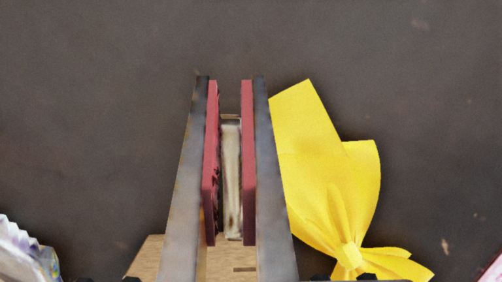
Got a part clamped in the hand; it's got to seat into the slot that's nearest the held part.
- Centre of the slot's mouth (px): [246, 269]
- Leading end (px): [234, 240]
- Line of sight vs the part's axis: 53°
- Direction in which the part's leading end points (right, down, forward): [0.01, 0.89, 0.45]
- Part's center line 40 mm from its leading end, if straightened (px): [229, 122]
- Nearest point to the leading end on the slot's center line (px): [245, 250]
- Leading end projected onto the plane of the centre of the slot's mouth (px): [235, 258]
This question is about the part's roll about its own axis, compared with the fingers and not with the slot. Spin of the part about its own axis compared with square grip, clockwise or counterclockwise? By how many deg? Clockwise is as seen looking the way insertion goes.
Clockwise, 7°
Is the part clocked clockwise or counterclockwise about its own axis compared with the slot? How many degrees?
Clockwise, 6°
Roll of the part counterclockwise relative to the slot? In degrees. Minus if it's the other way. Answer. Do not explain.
-6
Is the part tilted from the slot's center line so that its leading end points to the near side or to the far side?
Far side
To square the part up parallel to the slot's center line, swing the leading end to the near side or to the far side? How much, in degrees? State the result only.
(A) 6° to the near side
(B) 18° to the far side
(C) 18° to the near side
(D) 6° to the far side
C
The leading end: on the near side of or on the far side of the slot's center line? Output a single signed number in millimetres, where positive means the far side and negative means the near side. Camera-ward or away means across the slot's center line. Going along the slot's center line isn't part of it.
10.1
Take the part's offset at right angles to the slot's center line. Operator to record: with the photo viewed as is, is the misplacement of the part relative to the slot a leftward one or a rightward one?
Leftward
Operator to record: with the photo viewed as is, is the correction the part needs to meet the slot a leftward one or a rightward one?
Rightward
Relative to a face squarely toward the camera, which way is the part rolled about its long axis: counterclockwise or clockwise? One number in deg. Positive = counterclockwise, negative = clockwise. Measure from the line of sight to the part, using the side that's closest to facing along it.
-9
